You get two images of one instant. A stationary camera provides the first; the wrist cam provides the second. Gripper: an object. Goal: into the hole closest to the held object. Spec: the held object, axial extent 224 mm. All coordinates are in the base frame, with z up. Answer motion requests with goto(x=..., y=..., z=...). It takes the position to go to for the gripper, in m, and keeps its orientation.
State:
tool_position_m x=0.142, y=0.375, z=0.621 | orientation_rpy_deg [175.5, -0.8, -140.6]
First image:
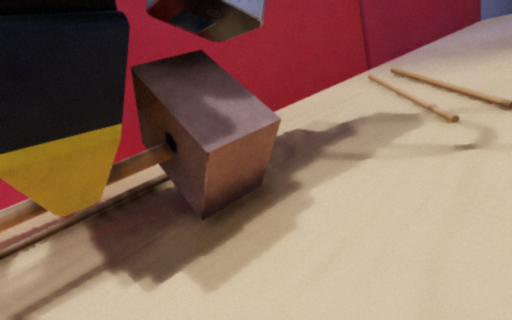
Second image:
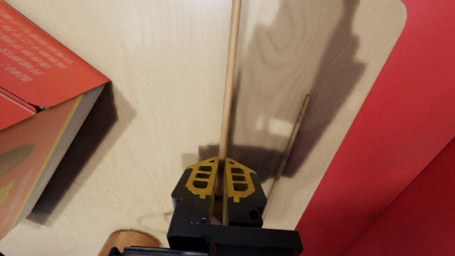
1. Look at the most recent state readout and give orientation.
[175.5, -0.8, -140.6]
